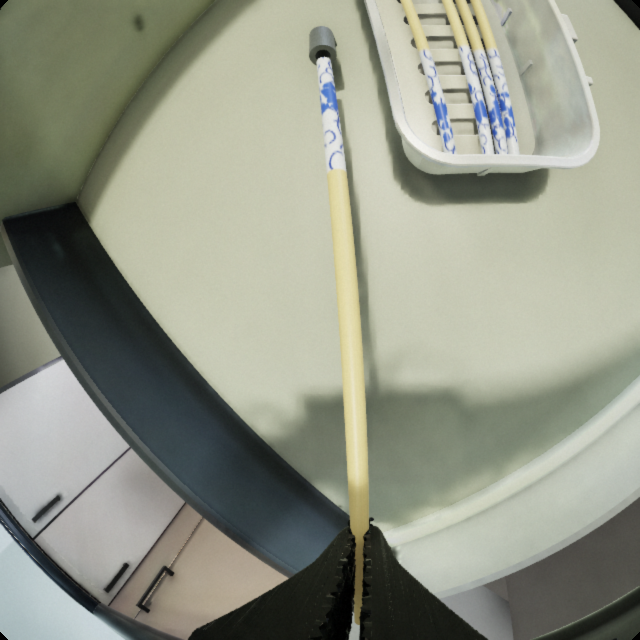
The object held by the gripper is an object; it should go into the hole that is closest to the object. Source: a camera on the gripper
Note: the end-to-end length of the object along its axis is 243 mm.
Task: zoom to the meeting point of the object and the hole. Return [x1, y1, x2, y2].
[270, 10, 370, 110]
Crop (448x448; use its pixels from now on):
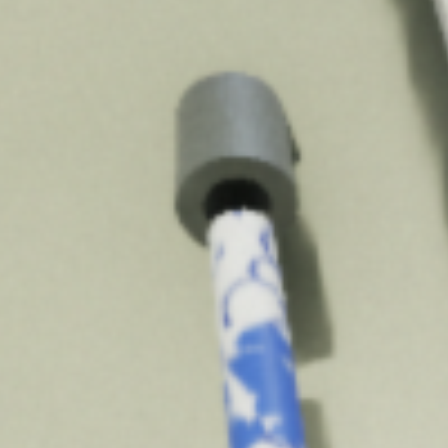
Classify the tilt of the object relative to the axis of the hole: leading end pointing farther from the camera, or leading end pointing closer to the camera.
closer
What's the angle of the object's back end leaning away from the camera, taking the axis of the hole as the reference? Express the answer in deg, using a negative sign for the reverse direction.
9
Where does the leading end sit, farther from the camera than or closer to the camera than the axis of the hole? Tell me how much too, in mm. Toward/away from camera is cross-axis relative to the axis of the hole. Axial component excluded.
0.4 mm closer
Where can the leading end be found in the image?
(240, 230)
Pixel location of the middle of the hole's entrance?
(237, 205)
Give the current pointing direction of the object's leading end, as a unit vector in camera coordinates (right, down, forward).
[-0.06, -0.99, 0.15]
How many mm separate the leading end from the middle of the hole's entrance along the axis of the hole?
8.6 mm
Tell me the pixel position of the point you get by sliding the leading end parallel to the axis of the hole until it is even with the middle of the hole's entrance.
(238, 203)
